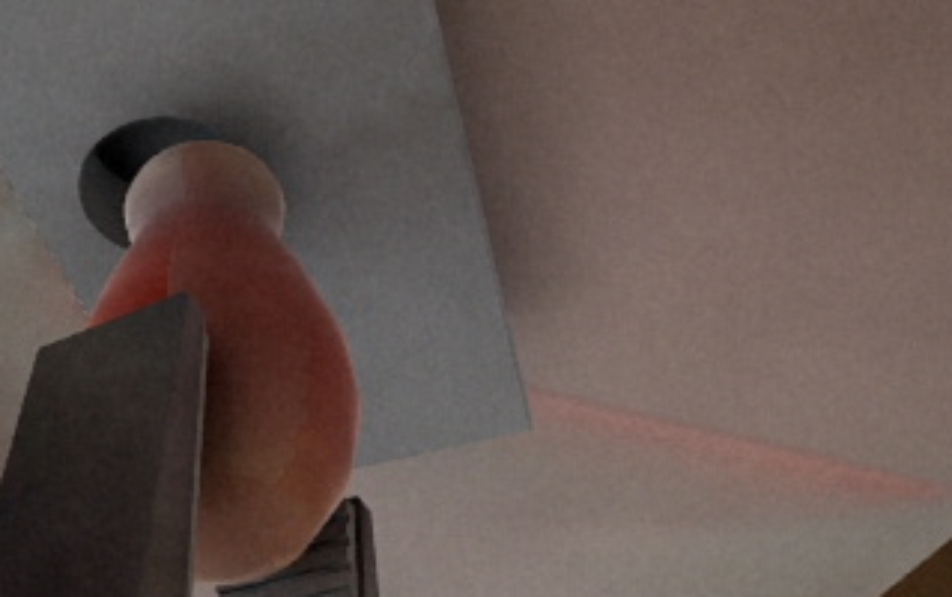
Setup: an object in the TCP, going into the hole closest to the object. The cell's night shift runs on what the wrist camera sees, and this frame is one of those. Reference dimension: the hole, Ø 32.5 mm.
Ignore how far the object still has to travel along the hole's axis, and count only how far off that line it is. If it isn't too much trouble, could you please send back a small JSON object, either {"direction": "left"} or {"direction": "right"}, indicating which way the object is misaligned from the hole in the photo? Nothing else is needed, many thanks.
{"direction": "right"}

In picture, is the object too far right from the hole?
Yes

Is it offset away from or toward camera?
Toward

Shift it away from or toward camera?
Away
